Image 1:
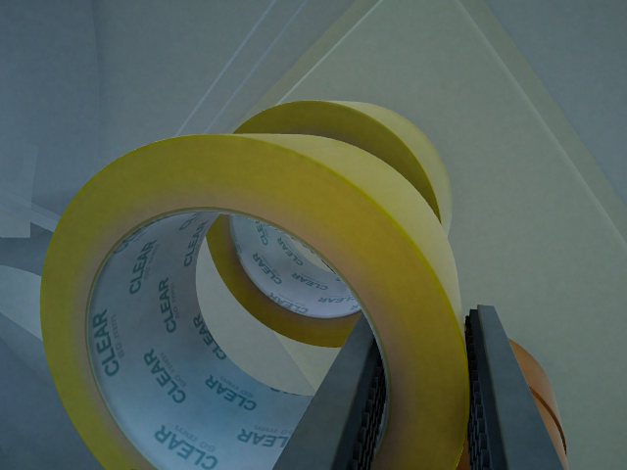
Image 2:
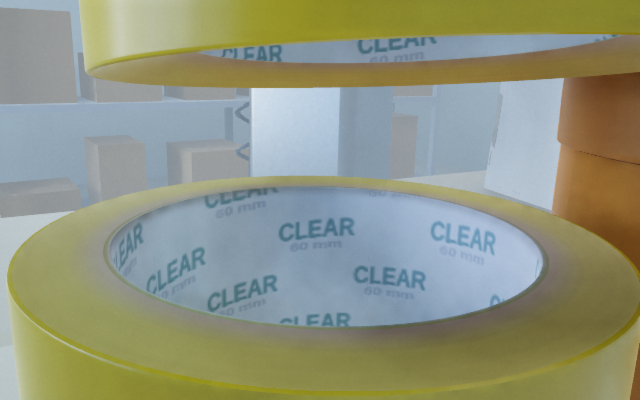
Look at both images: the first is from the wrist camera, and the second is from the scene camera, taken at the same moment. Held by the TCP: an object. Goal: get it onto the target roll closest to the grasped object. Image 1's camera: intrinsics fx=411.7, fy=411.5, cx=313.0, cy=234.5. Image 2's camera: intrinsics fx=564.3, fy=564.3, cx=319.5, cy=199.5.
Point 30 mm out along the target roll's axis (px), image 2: (329, 85)
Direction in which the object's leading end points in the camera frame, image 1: [0.29, -0.23, 0.93]
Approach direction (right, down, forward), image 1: [0.37, -0.28, 0.89]
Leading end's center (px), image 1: (298, 290)
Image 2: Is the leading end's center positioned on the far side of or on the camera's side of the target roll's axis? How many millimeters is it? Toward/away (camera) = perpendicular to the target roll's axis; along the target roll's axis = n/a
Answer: 7.4 mm to the far side
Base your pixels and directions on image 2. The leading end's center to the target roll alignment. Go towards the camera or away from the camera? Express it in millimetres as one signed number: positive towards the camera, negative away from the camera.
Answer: 7.4
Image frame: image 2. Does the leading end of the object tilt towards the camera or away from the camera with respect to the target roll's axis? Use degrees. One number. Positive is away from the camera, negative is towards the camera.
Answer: -5
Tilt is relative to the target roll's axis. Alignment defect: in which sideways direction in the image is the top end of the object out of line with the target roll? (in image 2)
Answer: Left
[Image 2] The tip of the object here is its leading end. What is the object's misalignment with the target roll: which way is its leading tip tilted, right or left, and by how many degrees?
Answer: Right, 3 degrees
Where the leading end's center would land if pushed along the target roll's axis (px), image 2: (390, 225)
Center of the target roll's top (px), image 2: (325, 232)
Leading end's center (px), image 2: (398, 74)
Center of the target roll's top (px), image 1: (309, 234)
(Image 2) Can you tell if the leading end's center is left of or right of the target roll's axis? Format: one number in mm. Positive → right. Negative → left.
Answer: 13.6
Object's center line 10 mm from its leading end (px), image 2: (398, 23)
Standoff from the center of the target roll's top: 32.2 mm
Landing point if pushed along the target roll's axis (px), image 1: (326, 262)
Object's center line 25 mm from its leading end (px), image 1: (274, 316)
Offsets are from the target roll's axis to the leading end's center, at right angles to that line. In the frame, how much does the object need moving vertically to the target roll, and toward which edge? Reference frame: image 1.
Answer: 13.0 mm, toward the top edge
